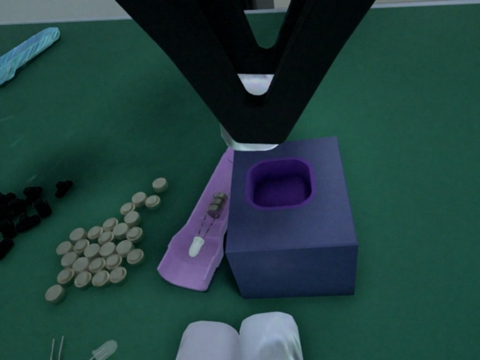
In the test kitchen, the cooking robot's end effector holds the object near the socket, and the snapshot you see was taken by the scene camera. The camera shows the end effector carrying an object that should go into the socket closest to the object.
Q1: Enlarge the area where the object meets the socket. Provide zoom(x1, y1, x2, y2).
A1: zoom(180, 60, 380, 260)
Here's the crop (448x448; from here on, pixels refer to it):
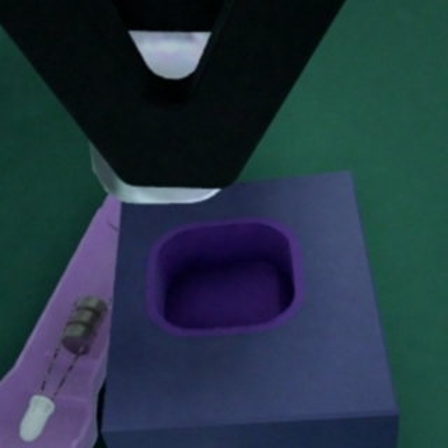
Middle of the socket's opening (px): (223, 273)
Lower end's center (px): (164, 169)
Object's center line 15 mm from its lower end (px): (160, 80)
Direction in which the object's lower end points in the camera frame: [0.06, 0.68, 0.73]
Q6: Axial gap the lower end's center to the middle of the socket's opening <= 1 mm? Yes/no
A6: No
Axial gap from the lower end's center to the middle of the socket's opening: 25.8 mm
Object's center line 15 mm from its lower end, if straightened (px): (146, 81)
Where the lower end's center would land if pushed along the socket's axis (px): (188, 288)
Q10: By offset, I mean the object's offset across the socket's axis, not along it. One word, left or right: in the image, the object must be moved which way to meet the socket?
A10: right
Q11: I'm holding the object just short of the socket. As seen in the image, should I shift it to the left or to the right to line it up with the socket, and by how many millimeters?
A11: To the right, 6.0 mm
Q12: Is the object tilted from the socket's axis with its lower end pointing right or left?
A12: Left
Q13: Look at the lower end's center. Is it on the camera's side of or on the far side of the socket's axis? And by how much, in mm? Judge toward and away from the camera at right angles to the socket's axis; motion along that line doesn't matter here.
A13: Camera's side, 1.9 mm
